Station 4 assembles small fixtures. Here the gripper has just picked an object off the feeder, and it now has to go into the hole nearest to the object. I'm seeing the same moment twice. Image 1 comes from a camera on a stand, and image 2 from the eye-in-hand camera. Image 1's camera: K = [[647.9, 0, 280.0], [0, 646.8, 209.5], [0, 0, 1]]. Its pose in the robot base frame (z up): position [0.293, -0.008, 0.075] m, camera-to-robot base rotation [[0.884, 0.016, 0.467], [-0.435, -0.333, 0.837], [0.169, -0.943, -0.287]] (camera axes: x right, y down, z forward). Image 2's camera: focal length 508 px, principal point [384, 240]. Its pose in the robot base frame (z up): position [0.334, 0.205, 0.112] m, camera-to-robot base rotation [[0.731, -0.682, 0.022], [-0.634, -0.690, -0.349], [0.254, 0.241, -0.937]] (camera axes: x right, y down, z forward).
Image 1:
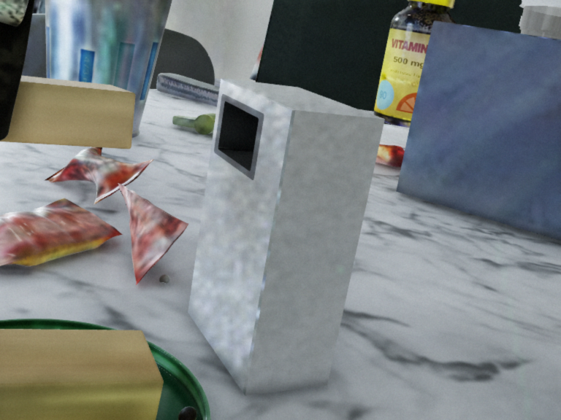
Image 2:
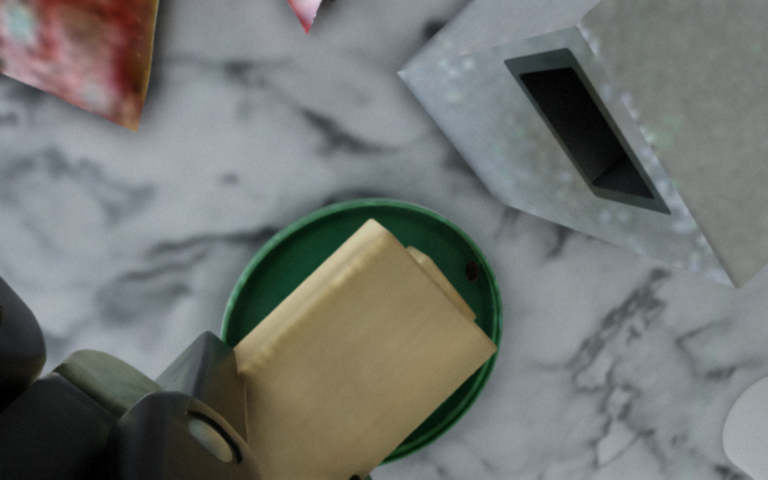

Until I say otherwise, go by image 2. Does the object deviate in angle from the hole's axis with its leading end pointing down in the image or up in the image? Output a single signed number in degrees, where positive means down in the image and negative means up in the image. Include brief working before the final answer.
Leading end at [432, 279]
30 mm back along its center line: [293, 413]
If it were straight, that would be at [291, 412]
The difference has a component of 1.9 px down in the image
At about 6.51 px/mm, that's 1.9 / 6.51 = 0.3 mm
Its back end leans asin(0.3 / 30) = 1° that way, so its leading end points up in the image
So: -1
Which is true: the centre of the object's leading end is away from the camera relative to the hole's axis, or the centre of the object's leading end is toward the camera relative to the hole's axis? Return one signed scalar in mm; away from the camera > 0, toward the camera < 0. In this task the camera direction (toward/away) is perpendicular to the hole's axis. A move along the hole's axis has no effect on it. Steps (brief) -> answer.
Image 2: leading end at [432, 279], hole at [584, 134]
Image 1: leading end at [121, 115], hole at [236, 134]
Let g be the gap along the axis, d the offset away from image 2's camera, and s the offset downward in image 2
s ≈ 0.3 mm
In image 2 it looks 30.2 mm out along the axis: 0.91 g + 0.41 d = 30.2
In image 1 it looks -2.8 mm across the axis (down is positive): 0.96 d - 0.27 s = -2.8
Solving: g = 34.5 mm, d = -2.8 mm
So: -2.8
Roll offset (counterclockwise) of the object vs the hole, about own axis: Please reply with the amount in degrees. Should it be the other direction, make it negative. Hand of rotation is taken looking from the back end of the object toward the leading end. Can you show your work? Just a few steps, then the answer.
Across its leading end, its midline runs from [379, 222] to [481, 332]
Matched to the hole, that would run from [380, 224] to [479, 329]
So it's rolled about 5° counterclockwise
So: 5
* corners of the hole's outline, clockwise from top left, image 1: [224, 100], [258, 118], [250, 171], [217, 149]
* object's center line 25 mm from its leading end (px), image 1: [24, 107]
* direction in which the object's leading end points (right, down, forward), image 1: [0.88, 0.01, 0.48]
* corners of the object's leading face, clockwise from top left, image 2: [370, 216], [389, 230], [500, 349], [465, 317]
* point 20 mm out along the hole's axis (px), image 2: [495, 218]
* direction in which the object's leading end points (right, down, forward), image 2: [0.72, -0.69, 0.02]
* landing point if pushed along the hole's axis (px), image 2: [591, 130]
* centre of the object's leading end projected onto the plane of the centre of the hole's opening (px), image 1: [237, 125]
